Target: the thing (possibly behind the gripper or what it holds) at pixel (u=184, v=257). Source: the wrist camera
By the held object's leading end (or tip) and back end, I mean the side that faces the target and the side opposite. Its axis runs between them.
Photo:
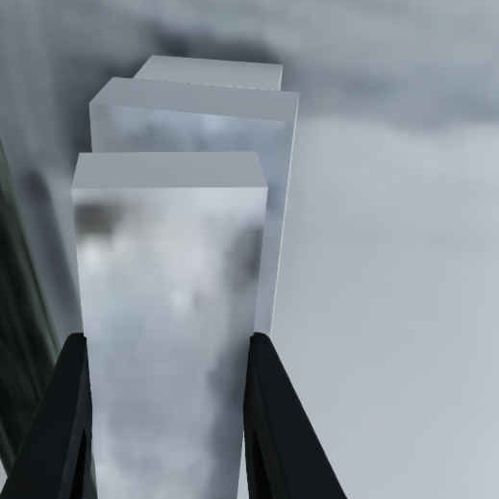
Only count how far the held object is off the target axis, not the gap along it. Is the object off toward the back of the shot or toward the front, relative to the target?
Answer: Toward the front
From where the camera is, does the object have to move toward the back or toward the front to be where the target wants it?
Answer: back
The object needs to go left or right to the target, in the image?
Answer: Left
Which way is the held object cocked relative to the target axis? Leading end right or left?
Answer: Left
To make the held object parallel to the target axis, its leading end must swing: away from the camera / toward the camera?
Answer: Toward
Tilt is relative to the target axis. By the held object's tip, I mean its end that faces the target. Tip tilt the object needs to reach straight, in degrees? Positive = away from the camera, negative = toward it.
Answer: -3.7°
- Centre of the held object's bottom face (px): (167, 332)
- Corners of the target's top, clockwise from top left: (87, 101), (296, 121), (265, 385), (104, 355)
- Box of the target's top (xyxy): [87, 101, 296, 385]
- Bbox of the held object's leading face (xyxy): [79, 151, 256, 463]
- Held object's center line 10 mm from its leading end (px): (168, 371)
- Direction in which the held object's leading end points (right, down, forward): [0.00, -0.51, 0.86]
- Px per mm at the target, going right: 4.1
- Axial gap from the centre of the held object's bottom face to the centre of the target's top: 33.4 mm
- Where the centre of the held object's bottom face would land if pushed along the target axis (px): (200, 238)
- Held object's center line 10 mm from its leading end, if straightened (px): (154, 370)
